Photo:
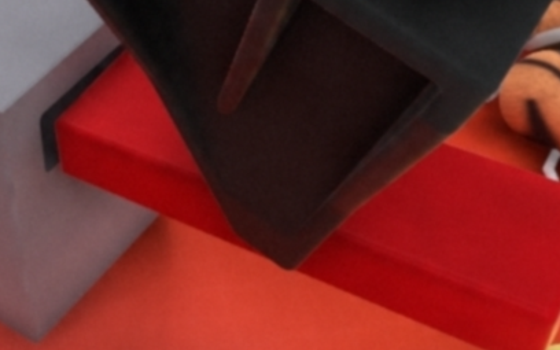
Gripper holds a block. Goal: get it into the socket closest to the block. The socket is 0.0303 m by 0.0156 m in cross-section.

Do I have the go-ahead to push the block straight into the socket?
Not yet. Swing the block's back end 4° toward the bottom of the picture, pivoting on its leading end. Then push it straight in.
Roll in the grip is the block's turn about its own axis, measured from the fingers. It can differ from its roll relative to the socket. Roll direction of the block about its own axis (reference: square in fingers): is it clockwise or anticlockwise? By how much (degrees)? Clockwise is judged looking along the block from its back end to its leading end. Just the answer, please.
clockwise, 2°
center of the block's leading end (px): (97, 104)
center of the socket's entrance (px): (90, 102)
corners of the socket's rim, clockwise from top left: (38, 117), (135, 29), (136, 89), (45, 175)
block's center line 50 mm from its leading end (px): (336, 194)
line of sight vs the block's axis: 62°
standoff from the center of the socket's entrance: 2 mm
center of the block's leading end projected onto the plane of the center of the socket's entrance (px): (90, 101)
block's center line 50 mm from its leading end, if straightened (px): (327, 213)
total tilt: 4°
